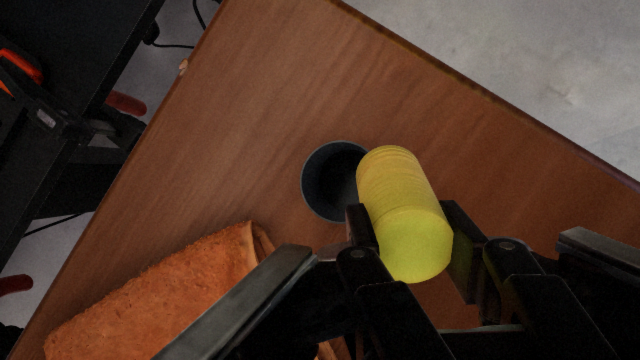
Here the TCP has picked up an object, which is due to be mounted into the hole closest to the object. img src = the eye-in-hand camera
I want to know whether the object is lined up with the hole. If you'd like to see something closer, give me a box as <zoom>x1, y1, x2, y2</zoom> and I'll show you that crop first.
<zoom>190, 10, 500, 320</zoom>
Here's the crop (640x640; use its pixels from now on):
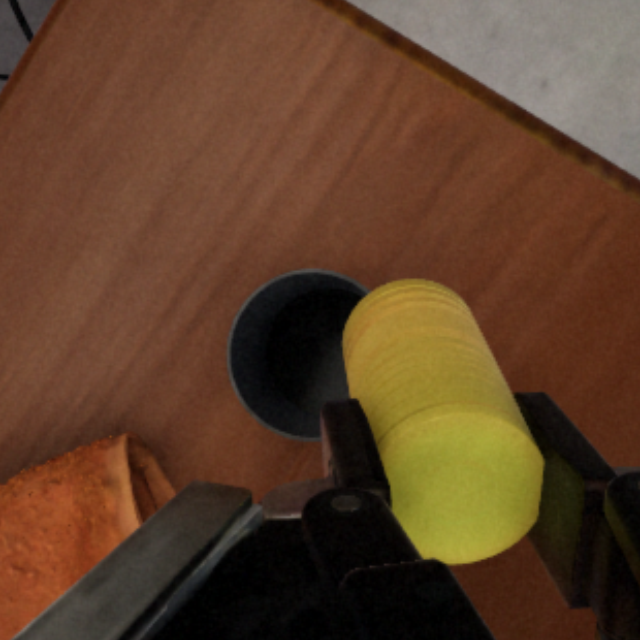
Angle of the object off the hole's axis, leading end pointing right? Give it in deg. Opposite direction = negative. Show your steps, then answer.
Leading end at (409, 340)
50 mm back along its center line: (448, 462)
If it were straight, that would be at (411, 341)
The difference has a component of 37.8 px right
At about 5.97 px/mm, that's 37.8 / 5.97 = 6.3 mm
Its tail end leans asin(6.3 / 50) = 7° that way, so its leading end points left
Answer: -7
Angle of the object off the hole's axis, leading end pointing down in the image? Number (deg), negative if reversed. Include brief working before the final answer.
Leading end at (409, 340)
50 mm back along its center line: (448, 462)
If it were straight, that would be at (411, 341)
The difference has a component of 123.1 px down in the image
At about 5.87 px/mm, that's 123.1 / 5.87 = 21.0 mm
Its tail end leans asin(21.0 / 50) = 25° that way, so its leading end points up in the image
Answer: -25
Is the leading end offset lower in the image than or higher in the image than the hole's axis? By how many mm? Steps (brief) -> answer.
Leading end at (409, 340), hole at (311, 355)
Gap along the axis ≈ 25.7 mm
Pushed straight in, it lands at (408, 340)
Its miss has a component of 14.8 px up in the image
Scale that way ≈ 3.99 px/mm
Offset = 14.8 / 3.99 = 3.7 mm
Answer: Higher, 3.7 mm
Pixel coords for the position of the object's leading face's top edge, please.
(413, 278)
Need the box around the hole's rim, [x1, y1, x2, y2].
[230, 273, 393, 437]
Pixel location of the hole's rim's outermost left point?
(230, 355)
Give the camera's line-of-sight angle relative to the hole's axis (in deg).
6°
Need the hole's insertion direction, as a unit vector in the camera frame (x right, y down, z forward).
[0.14, -0.01, 0.99]
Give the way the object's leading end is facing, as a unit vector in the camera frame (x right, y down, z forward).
[0.00, -0.43, 0.90]
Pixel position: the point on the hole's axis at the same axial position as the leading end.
(300, 357)
